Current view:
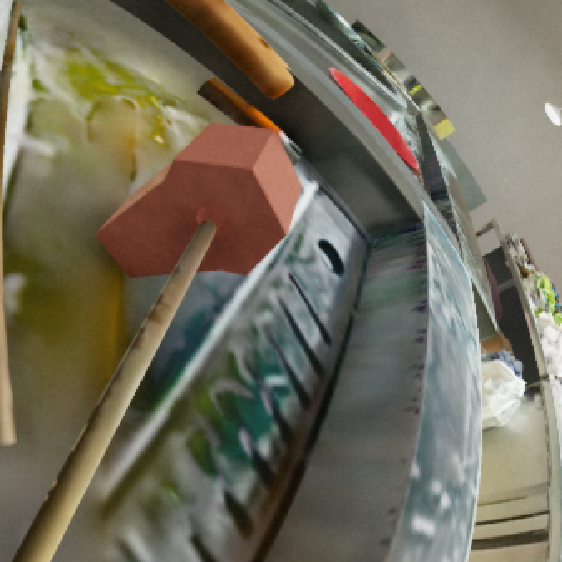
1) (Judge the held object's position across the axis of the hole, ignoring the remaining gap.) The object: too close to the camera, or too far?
Too far

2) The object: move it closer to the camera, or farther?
Closer

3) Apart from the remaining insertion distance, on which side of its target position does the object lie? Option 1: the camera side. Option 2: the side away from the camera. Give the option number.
2
